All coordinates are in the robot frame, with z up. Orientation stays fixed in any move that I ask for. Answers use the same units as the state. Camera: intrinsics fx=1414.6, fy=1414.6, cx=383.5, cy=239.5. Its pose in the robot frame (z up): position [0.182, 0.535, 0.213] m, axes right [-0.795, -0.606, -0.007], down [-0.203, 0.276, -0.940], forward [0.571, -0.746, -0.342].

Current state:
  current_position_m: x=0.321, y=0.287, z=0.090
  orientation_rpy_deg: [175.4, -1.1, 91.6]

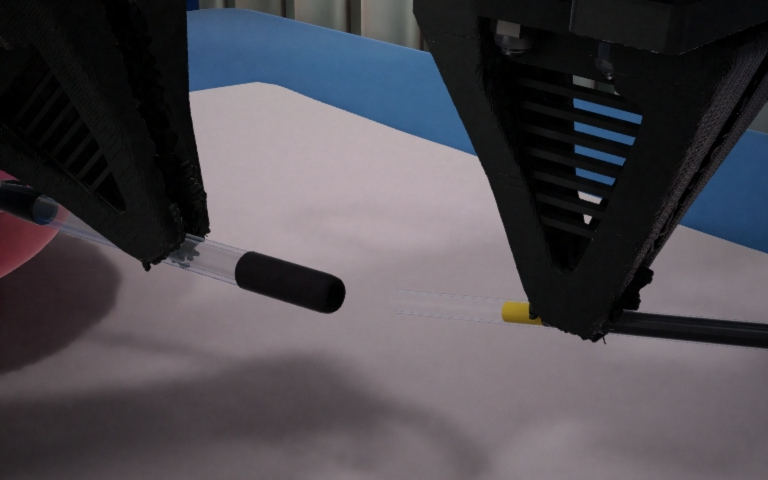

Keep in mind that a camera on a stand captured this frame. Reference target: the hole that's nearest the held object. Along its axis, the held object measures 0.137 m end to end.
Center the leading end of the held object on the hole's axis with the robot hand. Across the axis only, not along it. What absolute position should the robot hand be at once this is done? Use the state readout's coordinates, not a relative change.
x=0.321, y=0.295, z=0.090
